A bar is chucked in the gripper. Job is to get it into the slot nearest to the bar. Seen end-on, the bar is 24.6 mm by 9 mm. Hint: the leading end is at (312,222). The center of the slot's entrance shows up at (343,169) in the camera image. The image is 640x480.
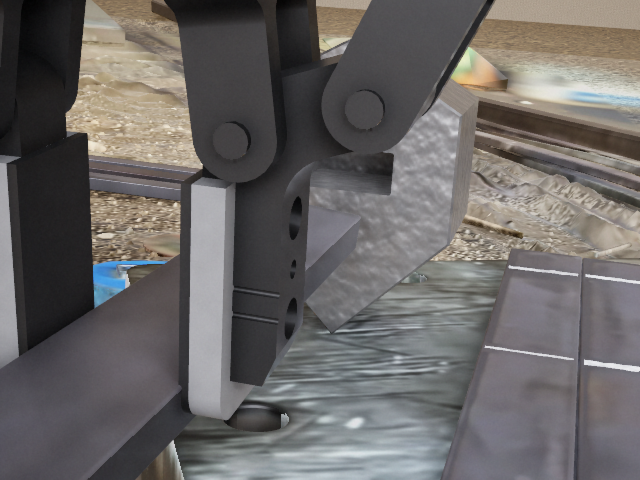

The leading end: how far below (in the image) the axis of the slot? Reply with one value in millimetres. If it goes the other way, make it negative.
9.9
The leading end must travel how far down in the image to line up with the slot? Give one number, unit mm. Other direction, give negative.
-9.9
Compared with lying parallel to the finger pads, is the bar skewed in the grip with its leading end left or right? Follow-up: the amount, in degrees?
0°
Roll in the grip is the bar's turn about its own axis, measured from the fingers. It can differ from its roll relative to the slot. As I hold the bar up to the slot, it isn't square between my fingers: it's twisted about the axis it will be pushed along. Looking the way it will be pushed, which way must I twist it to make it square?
Counterclockwise
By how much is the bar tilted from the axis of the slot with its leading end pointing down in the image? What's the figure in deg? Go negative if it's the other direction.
0
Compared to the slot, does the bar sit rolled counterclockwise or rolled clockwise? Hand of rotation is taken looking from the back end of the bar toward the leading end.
Clockwise
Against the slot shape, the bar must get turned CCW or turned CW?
CCW
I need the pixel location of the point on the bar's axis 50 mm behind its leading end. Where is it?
(249,273)
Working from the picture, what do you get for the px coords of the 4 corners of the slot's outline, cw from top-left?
(296,143), (394,153), (390,195), (293,184)
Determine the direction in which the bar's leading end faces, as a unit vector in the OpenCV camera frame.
[0.26, -0.23, 0.94]
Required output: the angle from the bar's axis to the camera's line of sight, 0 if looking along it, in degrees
20°
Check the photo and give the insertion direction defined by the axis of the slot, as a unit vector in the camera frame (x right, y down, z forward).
[0.24, -0.23, 0.94]
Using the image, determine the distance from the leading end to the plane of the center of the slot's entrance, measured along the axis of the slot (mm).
22.7 mm
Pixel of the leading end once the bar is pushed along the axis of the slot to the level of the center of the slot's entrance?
(332,204)
